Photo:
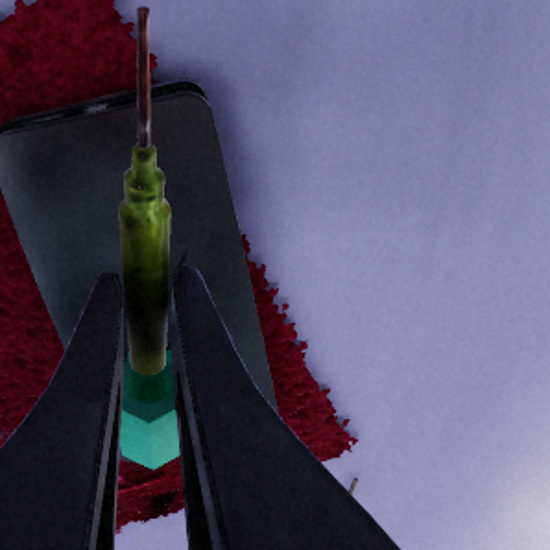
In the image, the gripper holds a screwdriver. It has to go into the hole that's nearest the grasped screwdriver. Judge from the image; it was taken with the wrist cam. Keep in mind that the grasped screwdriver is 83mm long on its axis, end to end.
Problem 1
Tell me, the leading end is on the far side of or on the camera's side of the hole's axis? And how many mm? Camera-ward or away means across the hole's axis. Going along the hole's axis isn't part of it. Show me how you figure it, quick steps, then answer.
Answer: Leading end at x=147, y=362, hole at x=148, y=385
Gap along the axis ≈ 11.7 mm
Pushed straight in, it lands at x=149, y=382
Its miss has a component of 2.8 px away from the camera
Scale that way ≈ 3.53 px/mm
Offset = 2.8 / 3.53 = 0.8 mm
So: Far side, 0.8 mm

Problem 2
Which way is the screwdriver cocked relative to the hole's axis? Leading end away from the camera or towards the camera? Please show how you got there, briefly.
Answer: If it were straight, the screwdriver would be seen about 27° from end-on
It's seen about 33° from end-on
Its tail end leans 33 - 27 = 6° away from the camera, so its leading end points towards the camera
So: Towards

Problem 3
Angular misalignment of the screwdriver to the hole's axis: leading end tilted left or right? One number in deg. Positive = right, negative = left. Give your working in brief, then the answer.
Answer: Leading end at x=147, y=362
50 mm back along its center line: x=144, y=196
If it were straight, that would be at x=139, y=218
The difference has a component of 6.7 px right
At about 6.18 px/mm, that's 6.7 / 6.18 = 1.1 mm
Its tail end leans asin(1.1 / 50) = 1° that way, so its leading end points left
So: -1

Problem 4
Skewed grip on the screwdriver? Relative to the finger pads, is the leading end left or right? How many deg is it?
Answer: Right, 1 degree
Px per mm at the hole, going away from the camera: 3.5
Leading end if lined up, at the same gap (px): x=146, y=365
